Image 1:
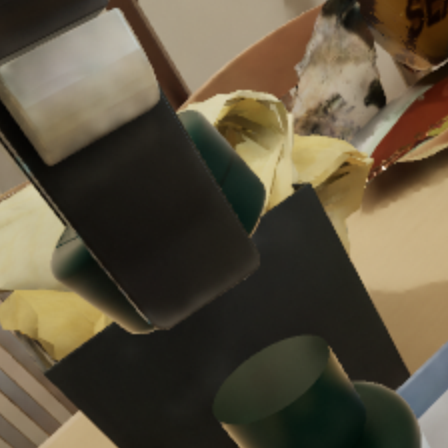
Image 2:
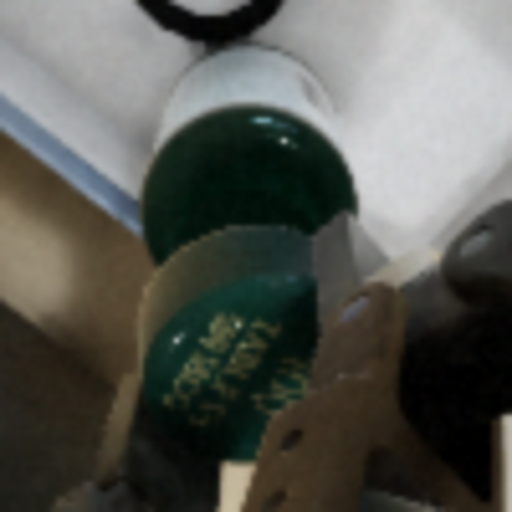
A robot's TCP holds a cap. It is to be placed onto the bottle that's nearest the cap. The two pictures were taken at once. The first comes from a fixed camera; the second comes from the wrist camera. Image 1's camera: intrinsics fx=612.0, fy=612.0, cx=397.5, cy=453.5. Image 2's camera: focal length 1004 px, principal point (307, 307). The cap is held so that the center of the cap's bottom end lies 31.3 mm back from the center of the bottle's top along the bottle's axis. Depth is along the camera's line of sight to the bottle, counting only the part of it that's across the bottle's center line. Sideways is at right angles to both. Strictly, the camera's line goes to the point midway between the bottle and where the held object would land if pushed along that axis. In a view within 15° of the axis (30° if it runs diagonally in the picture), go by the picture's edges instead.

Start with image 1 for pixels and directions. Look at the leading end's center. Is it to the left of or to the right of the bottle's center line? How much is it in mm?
1.5 mm right
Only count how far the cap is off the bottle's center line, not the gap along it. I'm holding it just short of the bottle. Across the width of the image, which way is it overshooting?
To the right.
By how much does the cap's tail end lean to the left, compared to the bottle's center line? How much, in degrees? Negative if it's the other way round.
14
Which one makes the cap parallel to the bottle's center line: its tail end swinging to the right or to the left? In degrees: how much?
14 degrees right
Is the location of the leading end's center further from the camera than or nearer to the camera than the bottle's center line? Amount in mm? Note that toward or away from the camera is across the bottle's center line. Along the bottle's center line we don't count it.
1.1 mm nearer
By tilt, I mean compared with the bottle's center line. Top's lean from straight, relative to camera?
2° toward the camera.
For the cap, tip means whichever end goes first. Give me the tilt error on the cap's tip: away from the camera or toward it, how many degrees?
Away from the camera, 2°
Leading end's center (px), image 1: (195, 256)
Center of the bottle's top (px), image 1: (270, 377)
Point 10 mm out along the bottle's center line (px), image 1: (246, 343)
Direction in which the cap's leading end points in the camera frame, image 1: [0.57, 0.50, 0.65]
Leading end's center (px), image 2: (248, 318)
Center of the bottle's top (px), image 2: (248, 259)
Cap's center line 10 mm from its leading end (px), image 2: (257, 353)
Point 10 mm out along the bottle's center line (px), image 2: (248, 279)
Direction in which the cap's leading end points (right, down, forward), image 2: [-0.20, -0.58, 0.79]
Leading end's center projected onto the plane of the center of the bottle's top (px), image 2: (249, 251)
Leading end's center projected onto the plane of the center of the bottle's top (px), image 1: (277, 375)
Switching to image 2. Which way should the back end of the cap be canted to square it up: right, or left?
It should be canted left.
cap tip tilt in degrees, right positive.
-9
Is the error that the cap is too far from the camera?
No
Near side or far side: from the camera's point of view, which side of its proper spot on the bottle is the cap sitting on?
Near side
